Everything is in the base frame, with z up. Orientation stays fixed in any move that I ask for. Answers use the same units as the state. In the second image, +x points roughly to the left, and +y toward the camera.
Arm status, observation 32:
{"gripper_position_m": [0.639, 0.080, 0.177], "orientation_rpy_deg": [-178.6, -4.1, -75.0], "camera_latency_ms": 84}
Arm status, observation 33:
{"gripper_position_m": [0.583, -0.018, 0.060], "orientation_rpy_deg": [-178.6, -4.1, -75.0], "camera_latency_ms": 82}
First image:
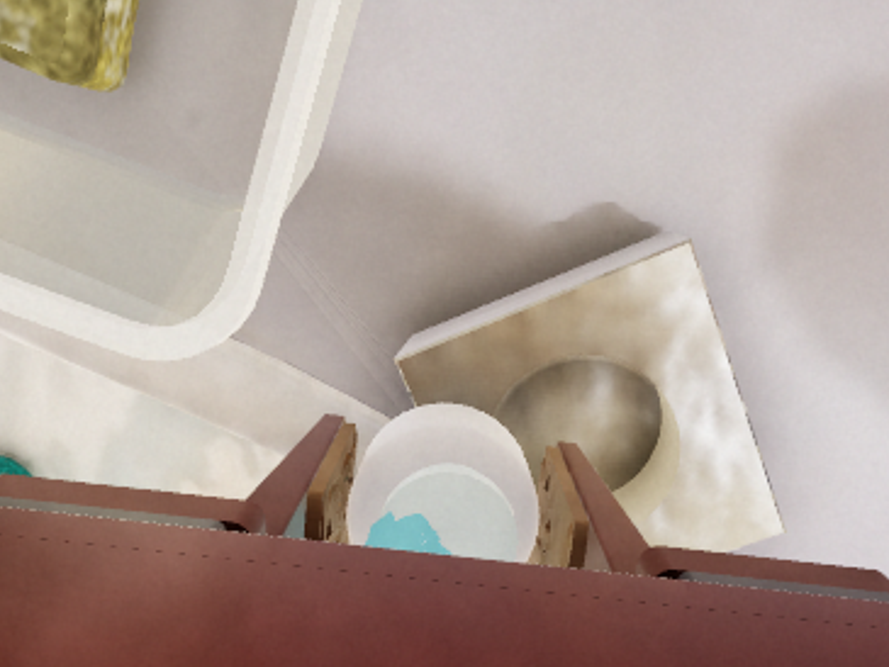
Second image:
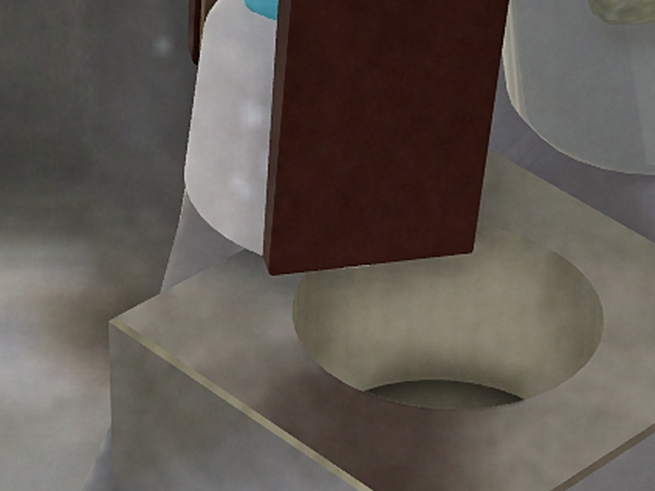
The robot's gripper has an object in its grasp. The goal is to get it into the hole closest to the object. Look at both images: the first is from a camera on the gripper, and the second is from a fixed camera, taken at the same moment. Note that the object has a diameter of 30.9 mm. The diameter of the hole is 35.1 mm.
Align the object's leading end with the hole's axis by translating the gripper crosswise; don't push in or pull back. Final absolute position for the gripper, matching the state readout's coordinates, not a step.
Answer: [0.568, 0.003, 0.060]
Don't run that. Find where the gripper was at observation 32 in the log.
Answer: [0.639, 0.080, 0.177]
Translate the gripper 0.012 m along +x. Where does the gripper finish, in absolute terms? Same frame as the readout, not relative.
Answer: [0.595, -0.018, 0.060]
